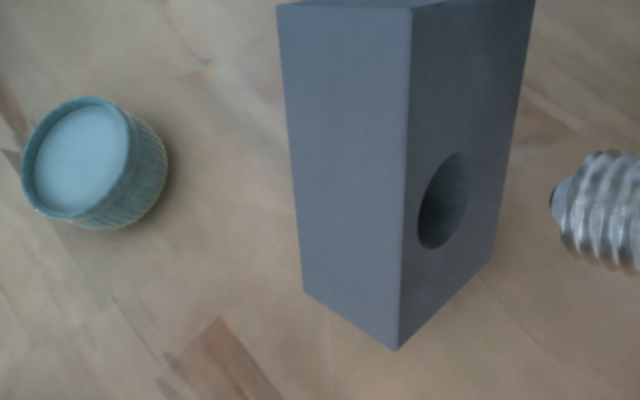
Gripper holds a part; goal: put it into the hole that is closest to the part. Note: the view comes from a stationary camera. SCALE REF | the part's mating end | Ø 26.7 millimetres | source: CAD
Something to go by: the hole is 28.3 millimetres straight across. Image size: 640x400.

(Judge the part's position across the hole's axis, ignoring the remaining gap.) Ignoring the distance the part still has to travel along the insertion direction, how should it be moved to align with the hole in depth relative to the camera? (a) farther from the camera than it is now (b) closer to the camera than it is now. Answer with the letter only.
b

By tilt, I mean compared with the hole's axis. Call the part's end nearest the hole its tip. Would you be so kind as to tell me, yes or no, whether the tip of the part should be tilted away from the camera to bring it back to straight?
No

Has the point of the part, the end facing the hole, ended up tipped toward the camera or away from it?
Away from it

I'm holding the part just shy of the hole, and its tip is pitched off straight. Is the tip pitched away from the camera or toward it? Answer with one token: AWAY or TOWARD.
AWAY

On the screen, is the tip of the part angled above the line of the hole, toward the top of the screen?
No

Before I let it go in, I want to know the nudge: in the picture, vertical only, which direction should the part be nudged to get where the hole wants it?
Down

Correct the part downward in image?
Yes
